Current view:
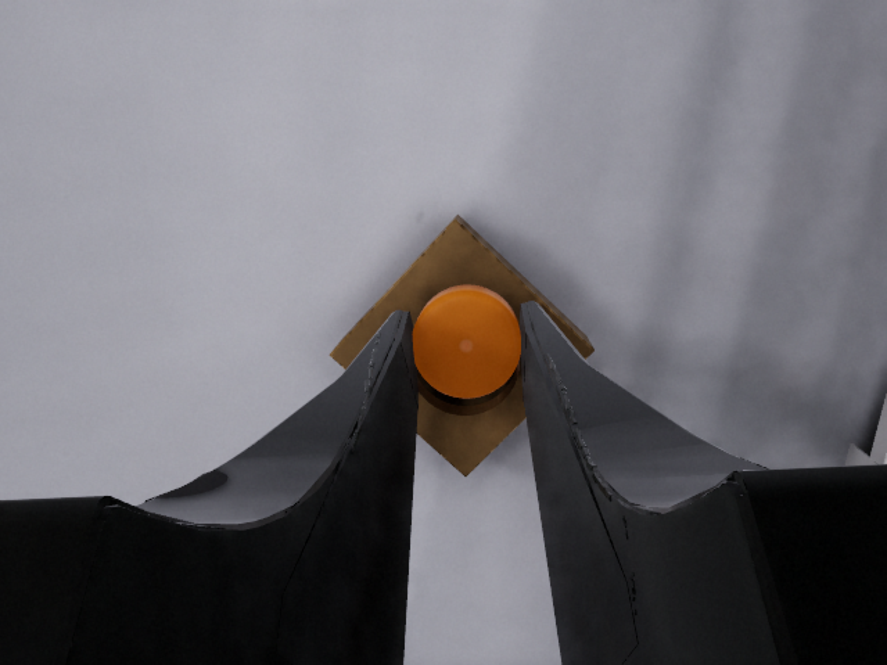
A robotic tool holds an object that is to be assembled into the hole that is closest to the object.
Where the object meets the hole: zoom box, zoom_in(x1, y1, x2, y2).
zoom_in(330, 220, 600, 490)
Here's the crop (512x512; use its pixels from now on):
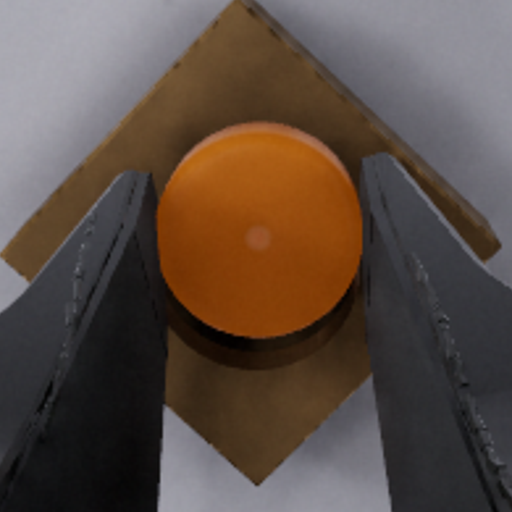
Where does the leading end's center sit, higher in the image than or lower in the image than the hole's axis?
Higher
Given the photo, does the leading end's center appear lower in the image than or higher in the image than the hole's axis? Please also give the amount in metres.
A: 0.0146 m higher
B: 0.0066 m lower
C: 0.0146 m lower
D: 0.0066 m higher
D
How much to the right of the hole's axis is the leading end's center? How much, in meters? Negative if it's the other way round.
+0.0007
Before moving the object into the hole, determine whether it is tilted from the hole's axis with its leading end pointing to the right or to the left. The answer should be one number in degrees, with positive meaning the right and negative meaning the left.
+0.4
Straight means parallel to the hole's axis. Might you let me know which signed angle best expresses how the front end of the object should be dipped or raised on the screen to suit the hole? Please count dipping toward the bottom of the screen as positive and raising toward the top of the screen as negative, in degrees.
-4.0°
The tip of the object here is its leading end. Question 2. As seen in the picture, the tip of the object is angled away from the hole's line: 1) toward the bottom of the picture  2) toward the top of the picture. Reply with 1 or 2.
1
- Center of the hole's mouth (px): [254, 270]
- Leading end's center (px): [260, 221]
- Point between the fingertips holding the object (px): [250, 149]
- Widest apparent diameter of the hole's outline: 209 px
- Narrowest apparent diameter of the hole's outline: 201 px
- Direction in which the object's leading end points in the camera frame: [0.06, -0.15, 0.99]
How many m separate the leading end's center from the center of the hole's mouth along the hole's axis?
Can't tell exactly from nearly end-on: roughly 0.0000 to 0.0070 m. A side view would settle it.
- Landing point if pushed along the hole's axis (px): [261, 211]
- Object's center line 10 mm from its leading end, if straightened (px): [258, 243]
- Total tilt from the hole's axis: 4.0°
